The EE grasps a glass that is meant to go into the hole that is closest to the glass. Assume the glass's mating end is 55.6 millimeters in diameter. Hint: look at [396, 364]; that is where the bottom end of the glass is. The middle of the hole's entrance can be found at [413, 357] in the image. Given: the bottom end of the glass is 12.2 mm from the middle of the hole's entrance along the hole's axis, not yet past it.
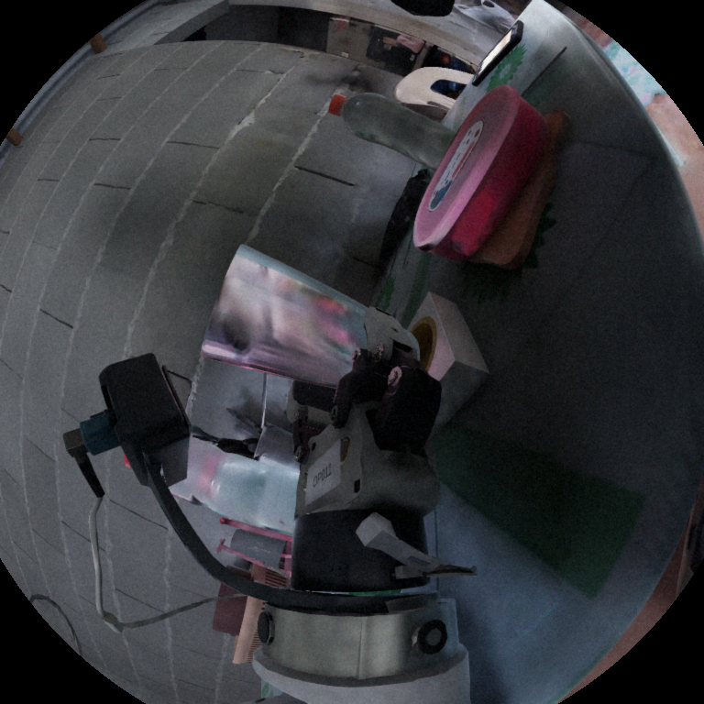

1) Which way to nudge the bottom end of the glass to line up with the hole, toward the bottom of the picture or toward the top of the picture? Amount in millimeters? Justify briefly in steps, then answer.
Leading end at [396, 364], hole at [413, 357]
Gap along the axis ≈ 12.2 mm
Pushed straight in, it lands at [410, 369]
Its miss has a component of 11.8 px toward the bottom of the picture
Scale that way ≈ 1.29 px/mm
Offset = 11.8 / 1.29 = 9.1 mm
=> 9.1 mm up
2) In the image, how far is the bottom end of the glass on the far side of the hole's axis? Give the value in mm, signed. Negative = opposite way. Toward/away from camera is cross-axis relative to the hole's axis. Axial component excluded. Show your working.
Leading end at [396, 364], hole at [413, 357]
Gap along the axis ≈ 12.2 mm
Pushed straight in, it lands at [410, 369]
Its miss has a component of 1.9 px to the near side
Scale that way ≈ 0.49 px/mm
Offset = 1.9 / 0.49 = 3.9 mm
=> -3.9
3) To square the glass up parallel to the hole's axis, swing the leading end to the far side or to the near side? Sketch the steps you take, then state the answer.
If it were straight, the glass would be seen about 71° from end-on
It's seen about 53° from end-on
Its tail end leans 71 - 53 = 18° to the near side, so its leading end points to the far side
=> Near side
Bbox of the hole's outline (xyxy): [396, 322, 432, 393]
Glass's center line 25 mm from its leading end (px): [370, 354]
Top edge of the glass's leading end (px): [408, 332]
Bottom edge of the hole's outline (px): [400, 392]
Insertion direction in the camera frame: [0.93, 0.32, 0.17]
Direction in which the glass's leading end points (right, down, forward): [0.84, 0.30, 0.46]
